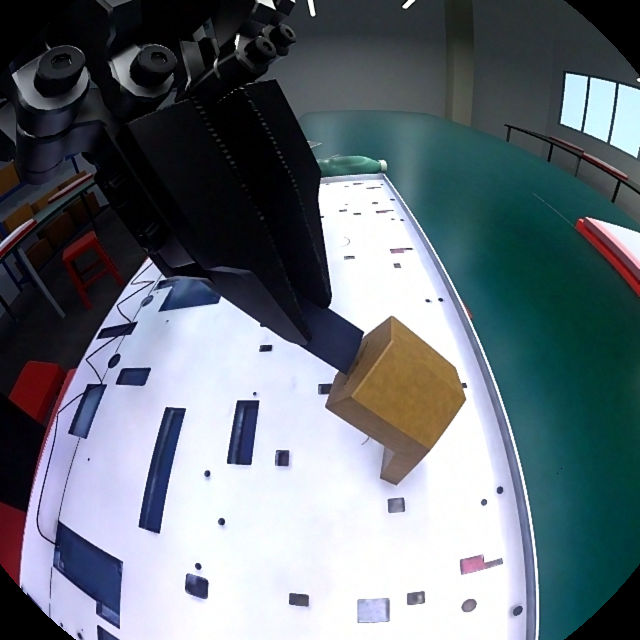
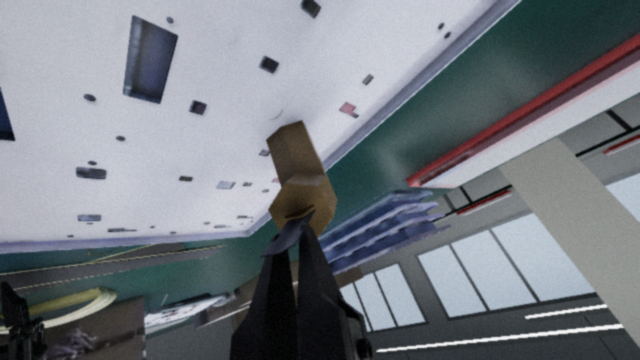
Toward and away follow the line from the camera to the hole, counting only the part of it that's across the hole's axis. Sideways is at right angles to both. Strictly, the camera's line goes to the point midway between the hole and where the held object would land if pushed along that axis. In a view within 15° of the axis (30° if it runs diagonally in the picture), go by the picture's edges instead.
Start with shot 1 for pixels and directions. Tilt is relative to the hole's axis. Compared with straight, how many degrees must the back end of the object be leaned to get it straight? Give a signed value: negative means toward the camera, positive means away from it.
+3.4°
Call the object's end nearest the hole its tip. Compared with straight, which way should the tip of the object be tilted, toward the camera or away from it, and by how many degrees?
Toward the camera, 3.4°
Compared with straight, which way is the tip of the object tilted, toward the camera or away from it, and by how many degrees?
Away from the camera, 3.4°
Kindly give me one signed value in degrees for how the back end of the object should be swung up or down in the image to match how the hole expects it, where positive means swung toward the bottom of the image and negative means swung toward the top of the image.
-3.6°
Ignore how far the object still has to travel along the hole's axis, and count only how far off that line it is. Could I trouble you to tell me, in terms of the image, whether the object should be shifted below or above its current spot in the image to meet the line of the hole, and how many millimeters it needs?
Below, 1.7 mm
